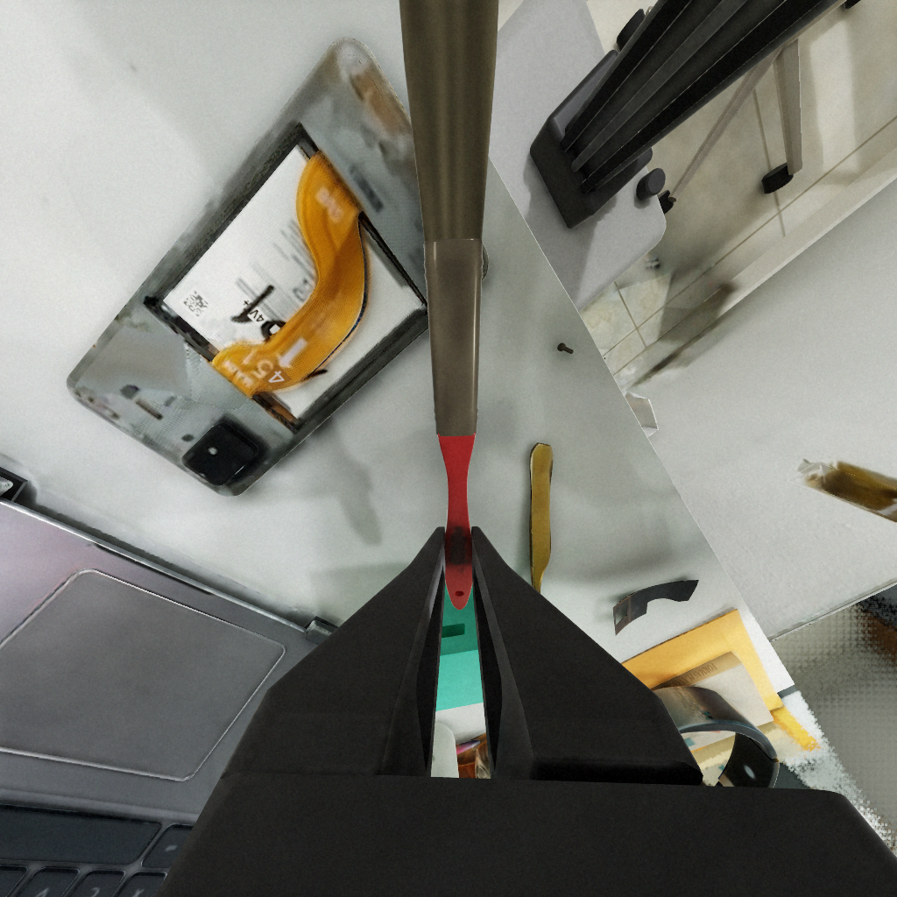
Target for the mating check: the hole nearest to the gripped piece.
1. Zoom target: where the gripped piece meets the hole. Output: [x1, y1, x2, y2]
[370, 510, 520, 660]
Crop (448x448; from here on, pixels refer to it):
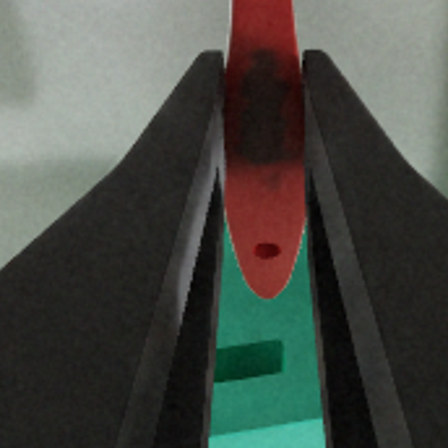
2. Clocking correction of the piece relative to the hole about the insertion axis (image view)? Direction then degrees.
CCW 7.6 deg
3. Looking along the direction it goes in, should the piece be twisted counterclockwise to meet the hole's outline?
Yes.
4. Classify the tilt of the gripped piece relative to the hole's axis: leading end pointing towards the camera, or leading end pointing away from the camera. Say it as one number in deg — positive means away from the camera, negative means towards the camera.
7.5
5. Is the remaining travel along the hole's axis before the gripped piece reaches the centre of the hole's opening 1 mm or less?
No
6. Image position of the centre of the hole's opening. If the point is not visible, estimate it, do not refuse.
(247, 360)
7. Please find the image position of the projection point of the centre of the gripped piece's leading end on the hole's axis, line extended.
(245, 296)
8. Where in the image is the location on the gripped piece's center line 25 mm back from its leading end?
(265, 193)
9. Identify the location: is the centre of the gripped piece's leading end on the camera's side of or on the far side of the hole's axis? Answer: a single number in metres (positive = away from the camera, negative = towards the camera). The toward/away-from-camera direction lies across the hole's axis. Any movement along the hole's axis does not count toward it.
0.002
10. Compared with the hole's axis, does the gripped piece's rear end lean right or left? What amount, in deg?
0.2 deg left
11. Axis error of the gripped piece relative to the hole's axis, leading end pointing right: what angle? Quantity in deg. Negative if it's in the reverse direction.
0.2
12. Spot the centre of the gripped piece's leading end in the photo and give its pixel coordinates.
(267, 285)
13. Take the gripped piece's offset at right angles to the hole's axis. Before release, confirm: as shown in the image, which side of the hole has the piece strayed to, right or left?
Right
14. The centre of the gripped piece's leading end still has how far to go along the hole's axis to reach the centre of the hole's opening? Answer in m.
0.017 m
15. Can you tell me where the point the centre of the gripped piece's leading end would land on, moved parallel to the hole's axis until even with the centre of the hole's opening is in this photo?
(268, 350)
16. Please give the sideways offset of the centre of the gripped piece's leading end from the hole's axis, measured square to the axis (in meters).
0.004
